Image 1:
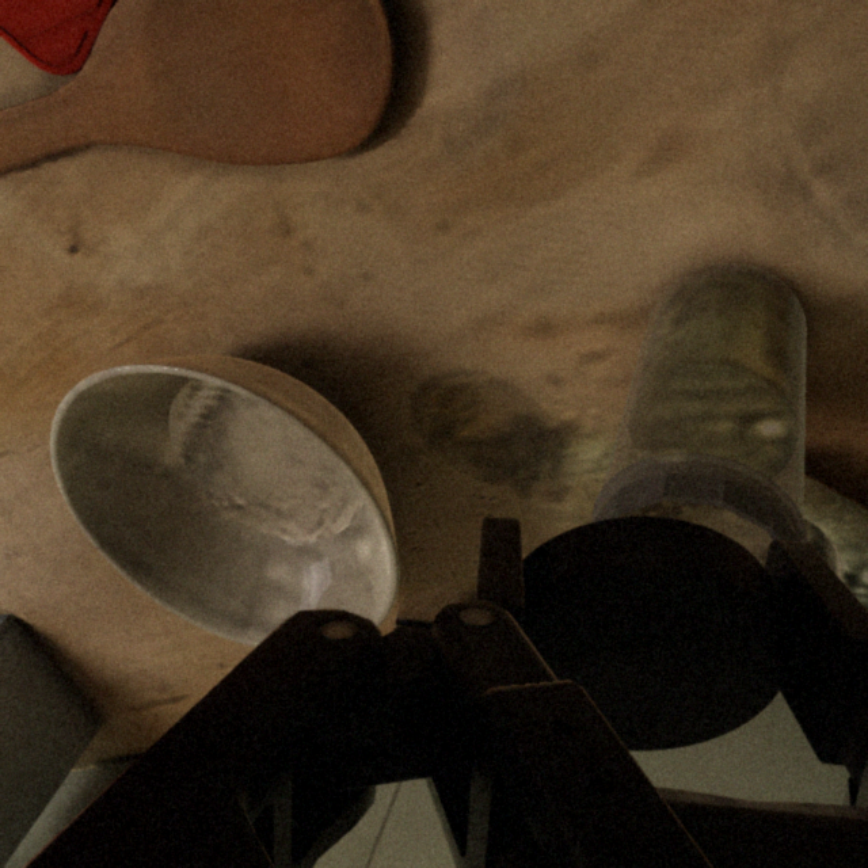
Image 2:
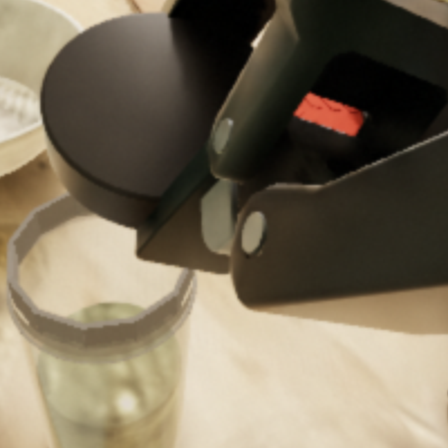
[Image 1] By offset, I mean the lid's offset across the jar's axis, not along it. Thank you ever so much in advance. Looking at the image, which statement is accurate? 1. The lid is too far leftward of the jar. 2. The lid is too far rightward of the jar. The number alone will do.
1

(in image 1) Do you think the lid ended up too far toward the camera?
Yes

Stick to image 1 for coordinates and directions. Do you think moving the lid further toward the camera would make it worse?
Yes

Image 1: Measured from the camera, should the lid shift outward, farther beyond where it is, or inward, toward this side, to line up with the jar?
Outward

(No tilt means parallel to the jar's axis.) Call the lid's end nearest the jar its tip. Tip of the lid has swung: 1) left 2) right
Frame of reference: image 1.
1
